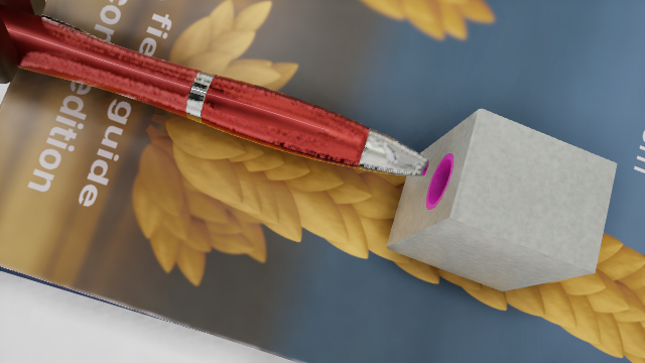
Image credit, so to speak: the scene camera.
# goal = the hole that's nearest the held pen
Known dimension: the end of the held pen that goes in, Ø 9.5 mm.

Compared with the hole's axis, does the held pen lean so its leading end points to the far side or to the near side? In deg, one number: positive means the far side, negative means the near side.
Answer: -10

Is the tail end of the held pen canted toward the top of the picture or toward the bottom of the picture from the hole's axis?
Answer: Down

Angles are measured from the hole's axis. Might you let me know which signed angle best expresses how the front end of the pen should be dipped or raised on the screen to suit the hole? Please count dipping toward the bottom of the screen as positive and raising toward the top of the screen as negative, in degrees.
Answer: +4°

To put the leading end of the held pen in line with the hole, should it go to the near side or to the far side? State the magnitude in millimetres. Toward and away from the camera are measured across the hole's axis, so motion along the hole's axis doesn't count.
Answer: Near side, 2.9 mm
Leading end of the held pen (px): (426, 168)
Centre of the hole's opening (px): (439, 181)
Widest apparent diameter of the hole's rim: 50 px
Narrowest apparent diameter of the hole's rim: 14 px
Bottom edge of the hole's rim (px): (430, 204)
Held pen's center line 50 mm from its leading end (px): (222, 103)
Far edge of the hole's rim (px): (433, 178)
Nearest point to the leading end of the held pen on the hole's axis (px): (427, 176)
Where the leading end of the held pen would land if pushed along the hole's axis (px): (439, 173)
